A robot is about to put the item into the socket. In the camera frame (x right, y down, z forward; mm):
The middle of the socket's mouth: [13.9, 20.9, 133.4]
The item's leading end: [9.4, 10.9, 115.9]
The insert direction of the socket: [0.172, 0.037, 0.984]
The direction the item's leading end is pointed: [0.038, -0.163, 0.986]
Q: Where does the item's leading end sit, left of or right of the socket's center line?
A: left
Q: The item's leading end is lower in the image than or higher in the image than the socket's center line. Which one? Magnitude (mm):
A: 9.3 mm higher
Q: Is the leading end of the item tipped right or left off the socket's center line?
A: left
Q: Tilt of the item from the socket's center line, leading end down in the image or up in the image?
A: up
